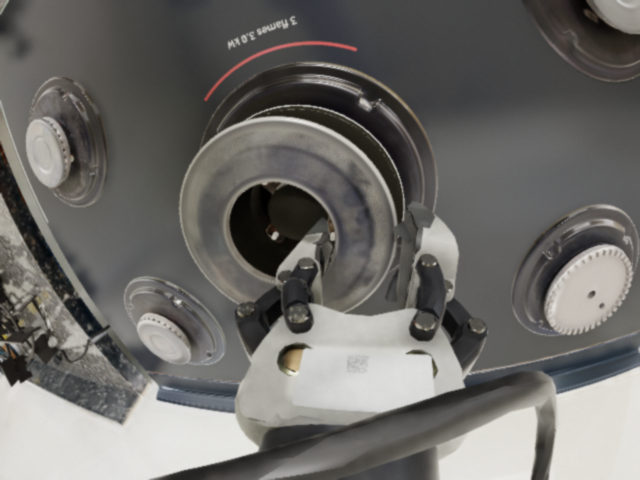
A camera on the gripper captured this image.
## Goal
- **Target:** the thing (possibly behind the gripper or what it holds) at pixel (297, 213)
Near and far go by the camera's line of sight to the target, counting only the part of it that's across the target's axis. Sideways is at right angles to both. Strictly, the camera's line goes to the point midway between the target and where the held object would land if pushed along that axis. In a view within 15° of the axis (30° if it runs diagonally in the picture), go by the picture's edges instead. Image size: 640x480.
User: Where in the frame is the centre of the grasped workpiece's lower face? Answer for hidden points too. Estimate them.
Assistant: (280, 233)

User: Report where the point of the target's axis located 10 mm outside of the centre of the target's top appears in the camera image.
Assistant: (293, 220)

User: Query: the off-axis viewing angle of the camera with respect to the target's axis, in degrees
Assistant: 30°

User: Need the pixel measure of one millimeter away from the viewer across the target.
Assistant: 1.4

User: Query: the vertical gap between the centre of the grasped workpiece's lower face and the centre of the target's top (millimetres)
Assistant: 20.5 mm

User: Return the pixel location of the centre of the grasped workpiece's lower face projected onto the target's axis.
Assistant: (289, 228)

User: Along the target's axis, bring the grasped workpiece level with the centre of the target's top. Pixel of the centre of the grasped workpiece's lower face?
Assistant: (289, 217)

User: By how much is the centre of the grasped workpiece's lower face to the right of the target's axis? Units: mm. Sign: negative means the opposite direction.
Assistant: -3.1

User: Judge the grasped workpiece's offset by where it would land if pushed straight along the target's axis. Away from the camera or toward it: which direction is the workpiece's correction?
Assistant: Toward the camera.

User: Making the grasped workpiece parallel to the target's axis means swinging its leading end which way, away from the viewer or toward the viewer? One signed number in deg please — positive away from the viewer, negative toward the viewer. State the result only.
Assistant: -3

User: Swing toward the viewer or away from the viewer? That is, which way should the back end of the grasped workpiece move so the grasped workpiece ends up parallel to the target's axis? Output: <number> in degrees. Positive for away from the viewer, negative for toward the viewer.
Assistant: 3
